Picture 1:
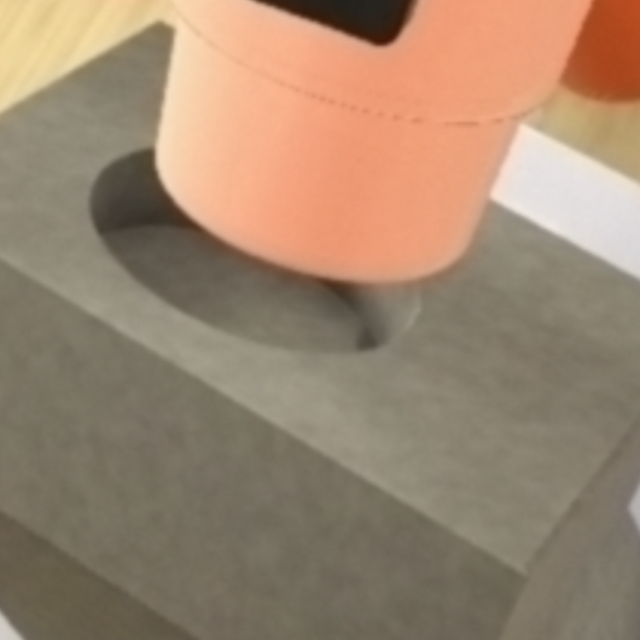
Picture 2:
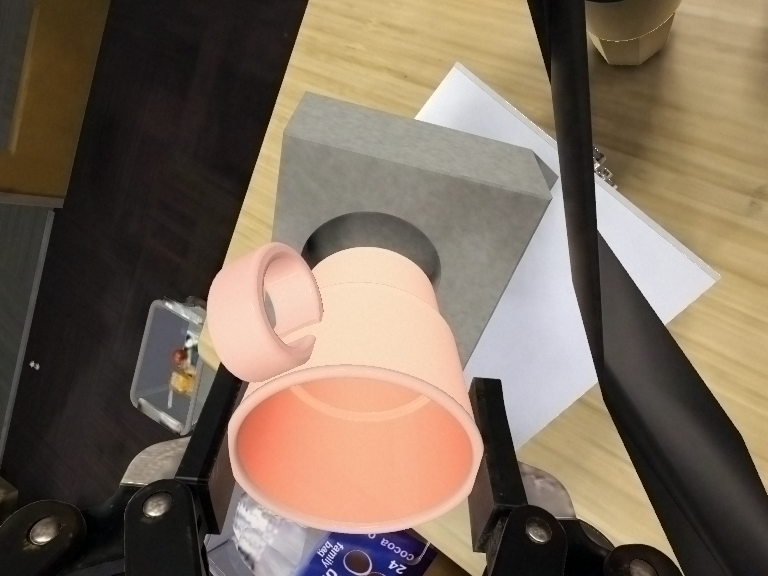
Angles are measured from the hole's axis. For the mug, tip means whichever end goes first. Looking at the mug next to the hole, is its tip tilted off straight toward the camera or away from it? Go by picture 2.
Its tip is tilted off away from the camera.

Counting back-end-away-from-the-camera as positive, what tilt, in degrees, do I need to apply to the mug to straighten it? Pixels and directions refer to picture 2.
5 degrees

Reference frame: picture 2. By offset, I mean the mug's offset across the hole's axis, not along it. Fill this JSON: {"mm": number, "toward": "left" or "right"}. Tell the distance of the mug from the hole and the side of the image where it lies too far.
{"mm": 0.7, "toward": "right"}

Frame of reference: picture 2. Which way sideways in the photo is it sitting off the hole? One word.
right

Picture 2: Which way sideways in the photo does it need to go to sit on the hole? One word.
left

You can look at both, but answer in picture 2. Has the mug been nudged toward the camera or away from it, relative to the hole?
Away from it

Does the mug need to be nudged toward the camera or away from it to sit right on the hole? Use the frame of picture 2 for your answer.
Toward it
